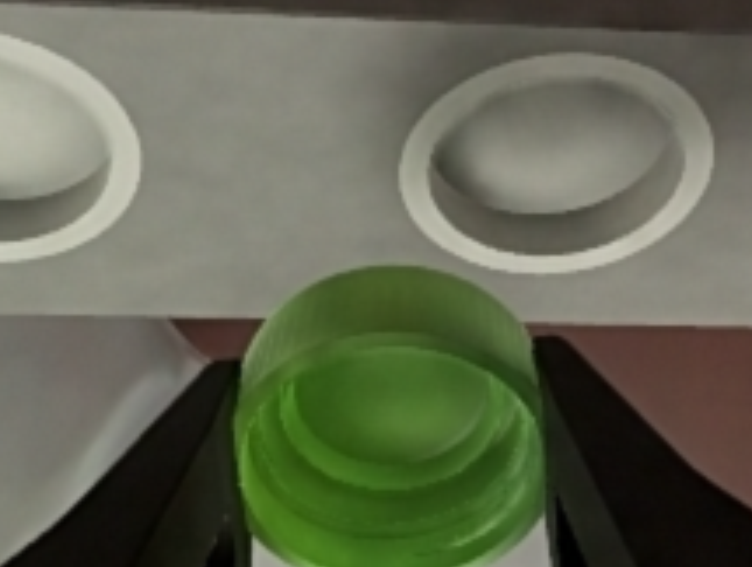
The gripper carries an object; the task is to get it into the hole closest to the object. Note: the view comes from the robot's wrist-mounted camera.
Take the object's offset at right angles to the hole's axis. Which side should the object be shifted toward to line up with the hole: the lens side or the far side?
the far side
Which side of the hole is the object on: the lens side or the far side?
the lens side
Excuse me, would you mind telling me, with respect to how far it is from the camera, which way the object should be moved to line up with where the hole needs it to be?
Farther from the camera
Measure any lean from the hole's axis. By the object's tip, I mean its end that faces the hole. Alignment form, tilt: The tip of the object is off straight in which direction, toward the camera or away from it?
The tip is off straight by 15° away from the camera.
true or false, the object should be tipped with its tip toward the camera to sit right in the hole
true
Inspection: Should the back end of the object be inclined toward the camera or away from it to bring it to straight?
The back end should be inclined 15° away from the camera.
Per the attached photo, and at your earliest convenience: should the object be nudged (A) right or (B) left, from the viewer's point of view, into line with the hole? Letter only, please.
A
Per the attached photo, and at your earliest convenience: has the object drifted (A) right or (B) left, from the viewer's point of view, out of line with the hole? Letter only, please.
B
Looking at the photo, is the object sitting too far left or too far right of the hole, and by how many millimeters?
Too far left, 21 mm
